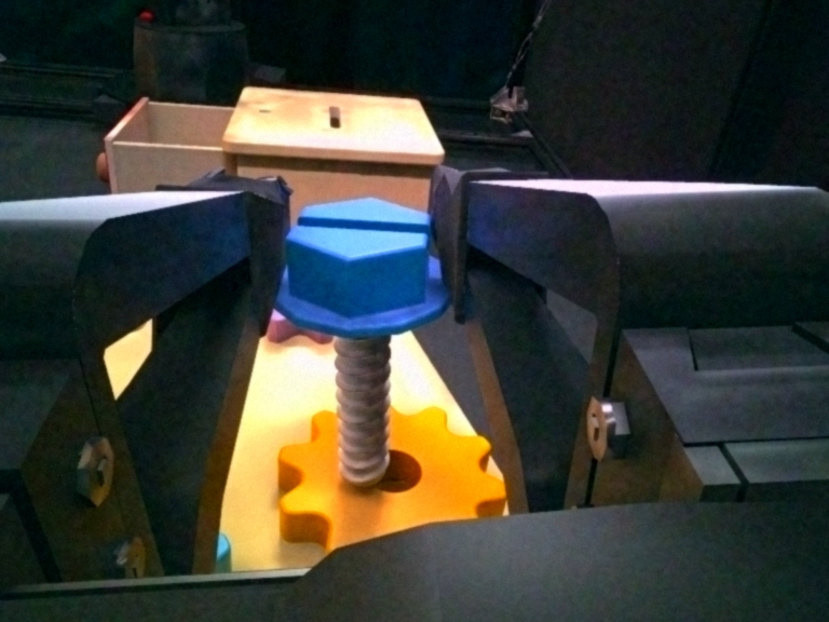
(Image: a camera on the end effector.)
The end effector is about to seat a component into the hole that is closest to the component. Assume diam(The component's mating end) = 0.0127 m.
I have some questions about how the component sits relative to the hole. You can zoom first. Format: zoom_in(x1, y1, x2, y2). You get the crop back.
zoom_in(190, 240, 520, 570)
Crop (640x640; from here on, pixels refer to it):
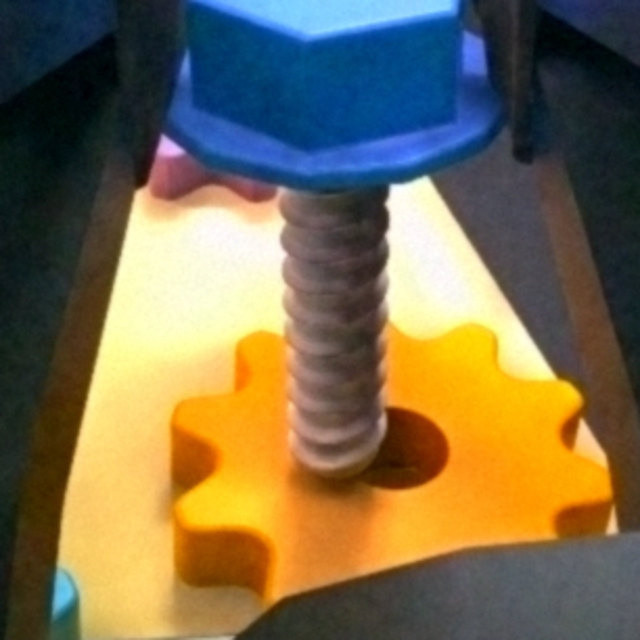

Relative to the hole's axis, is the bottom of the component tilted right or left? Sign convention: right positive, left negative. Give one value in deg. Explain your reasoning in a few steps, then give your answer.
Bottom at (336, 443)
50 mm back along its center line: (332, 58)
If it were straight, that would be at (369, 60)
The difference has a component of 37.3 px left
At about 10.46 px/mm, that's 37.3 / 10.46 = 3.6 mm
Its tail end leans asin(3.6 / 50) = 4° that way, so its bottom points right
So: 4

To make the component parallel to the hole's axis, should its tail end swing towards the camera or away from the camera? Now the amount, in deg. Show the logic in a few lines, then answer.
Bottom at (336, 443)
50 mm back along its center line: (332, 58)
If it were straight, that would be at (369, 60)
The difference has a component of 0.6 px towards the camera
At about 4.86 px/mm, that's 0.6 / 4.86 = 0.1 mm
Its tail end leans asin(0.1 / 50) = 0° that way
So: 0 deg

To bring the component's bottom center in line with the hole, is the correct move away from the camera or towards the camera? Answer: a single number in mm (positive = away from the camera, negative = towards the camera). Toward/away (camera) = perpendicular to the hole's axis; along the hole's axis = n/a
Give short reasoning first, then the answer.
Bottom at (336, 443), hole at (392, 446)
Gap along the axis ≈ 3.2 mm
Pushed straight in, it lands at (335, 464)
Its miss has a component of 22.7 px towards the camera
Scale that way ≈ 6.14 px/mm
Offset = 22.7 / 6.14 = 3.7 mm
So: 3.7

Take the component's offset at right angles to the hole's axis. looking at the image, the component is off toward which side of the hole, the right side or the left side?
the left side

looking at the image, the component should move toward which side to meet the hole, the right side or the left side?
the right side
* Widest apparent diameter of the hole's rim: 113 px
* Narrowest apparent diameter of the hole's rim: 81 px
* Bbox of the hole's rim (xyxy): [335, 406, 448, 488]
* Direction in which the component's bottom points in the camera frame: [-0.03, 0.86, 0.51]
